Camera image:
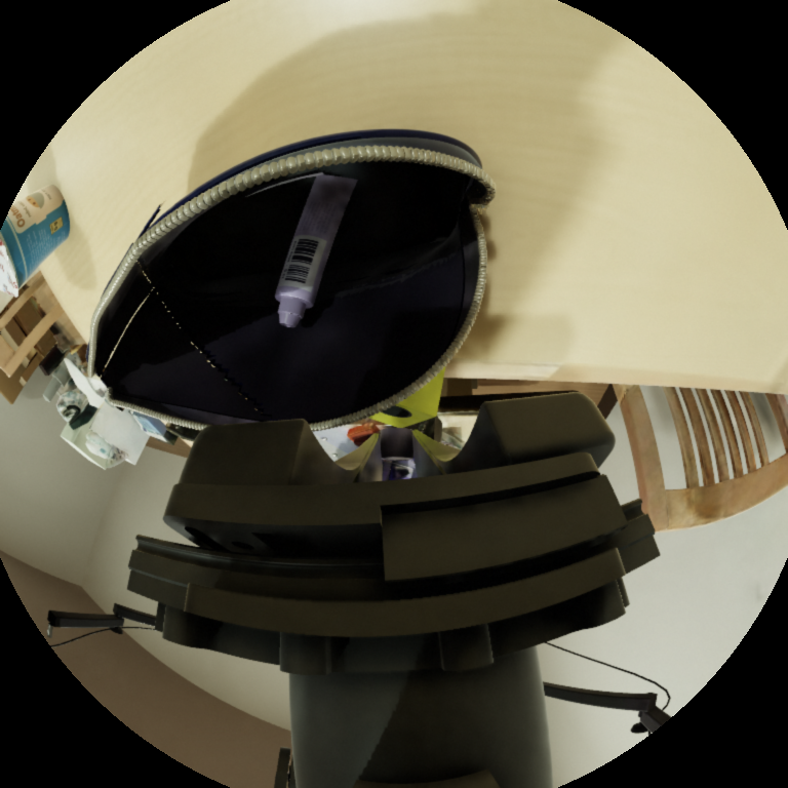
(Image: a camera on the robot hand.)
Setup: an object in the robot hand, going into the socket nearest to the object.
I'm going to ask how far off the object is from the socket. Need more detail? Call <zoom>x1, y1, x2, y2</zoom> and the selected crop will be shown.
<zoom>350, 380, 460, 490</zoom>
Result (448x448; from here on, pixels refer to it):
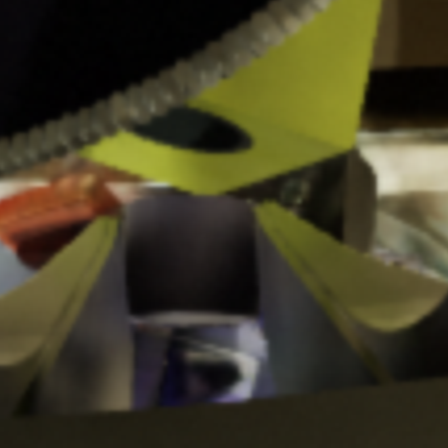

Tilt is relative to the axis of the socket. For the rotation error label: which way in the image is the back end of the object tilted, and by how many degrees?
Right, 12°

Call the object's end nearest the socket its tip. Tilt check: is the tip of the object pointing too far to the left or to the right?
left

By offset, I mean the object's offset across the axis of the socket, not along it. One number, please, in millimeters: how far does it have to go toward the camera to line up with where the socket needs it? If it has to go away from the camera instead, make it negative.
-4.4 mm

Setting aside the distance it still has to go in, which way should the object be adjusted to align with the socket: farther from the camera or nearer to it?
Farther

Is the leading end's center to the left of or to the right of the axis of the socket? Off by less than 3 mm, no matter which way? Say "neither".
Right

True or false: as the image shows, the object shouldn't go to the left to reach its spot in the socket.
False

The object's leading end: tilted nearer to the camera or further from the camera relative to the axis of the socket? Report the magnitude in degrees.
0 degrees

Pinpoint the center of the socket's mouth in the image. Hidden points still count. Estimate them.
[175, 126]

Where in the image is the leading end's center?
[192, 208]

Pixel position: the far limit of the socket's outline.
[172, 144]

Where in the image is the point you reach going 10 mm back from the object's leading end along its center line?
[191, 283]

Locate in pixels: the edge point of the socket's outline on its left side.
[109, 111]

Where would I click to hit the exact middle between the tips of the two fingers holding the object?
[181, 235]

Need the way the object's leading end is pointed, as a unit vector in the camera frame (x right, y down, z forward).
[0.02, -0.94, 0.33]

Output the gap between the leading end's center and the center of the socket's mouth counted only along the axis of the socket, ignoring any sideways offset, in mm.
11.7 mm

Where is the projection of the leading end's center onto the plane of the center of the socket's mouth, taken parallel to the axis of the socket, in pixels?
[212, 125]

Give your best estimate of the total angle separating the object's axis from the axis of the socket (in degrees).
12 degrees
